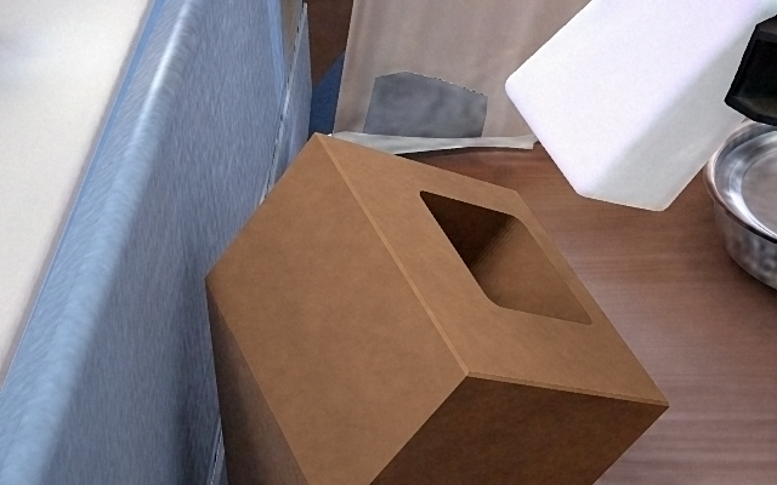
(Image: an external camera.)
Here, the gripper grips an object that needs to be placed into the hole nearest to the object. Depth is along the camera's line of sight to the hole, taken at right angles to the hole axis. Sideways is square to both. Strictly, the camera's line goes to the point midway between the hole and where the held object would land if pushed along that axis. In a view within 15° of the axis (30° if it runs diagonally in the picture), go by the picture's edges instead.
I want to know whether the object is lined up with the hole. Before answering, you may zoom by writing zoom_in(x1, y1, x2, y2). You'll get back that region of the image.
zoom_in(300, 0, 750, 450)
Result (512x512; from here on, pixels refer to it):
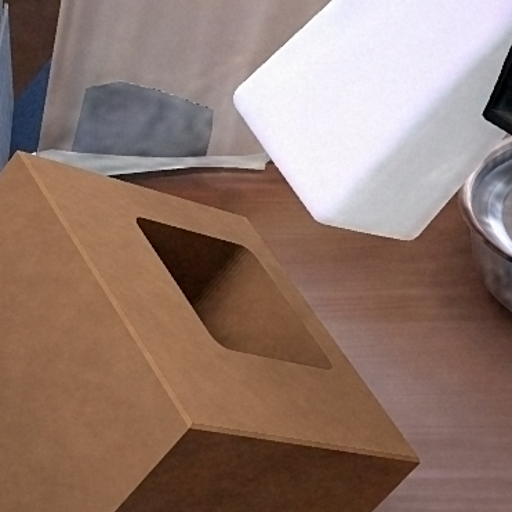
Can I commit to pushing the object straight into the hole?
Not yet. Tilt the object's tail end 3° left, pivoting on its leading end. Turn it 6° clockwise, as seen from its tail end. Shift the object 3.1 mm right and 6.0 mm toward the camera. Then push it straight in.
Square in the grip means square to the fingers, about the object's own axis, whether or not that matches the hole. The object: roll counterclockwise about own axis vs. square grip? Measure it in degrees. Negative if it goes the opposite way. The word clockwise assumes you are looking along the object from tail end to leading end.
7
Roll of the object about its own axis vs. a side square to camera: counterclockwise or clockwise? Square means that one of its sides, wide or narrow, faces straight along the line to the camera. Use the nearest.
clockwise
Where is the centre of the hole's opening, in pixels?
[235, 293]
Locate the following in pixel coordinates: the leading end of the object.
[318, 174]
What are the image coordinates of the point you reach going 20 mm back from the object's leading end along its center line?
[386, 103]
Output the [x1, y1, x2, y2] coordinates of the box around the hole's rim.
[130, 214, 338, 372]
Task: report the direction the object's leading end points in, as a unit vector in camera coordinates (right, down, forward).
[-0.61, 0.66, 0.44]
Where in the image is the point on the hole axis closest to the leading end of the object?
[324, 190]
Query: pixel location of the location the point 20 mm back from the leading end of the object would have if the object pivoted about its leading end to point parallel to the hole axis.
[382, 99]
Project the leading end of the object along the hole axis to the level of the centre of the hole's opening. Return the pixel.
[230, 275]
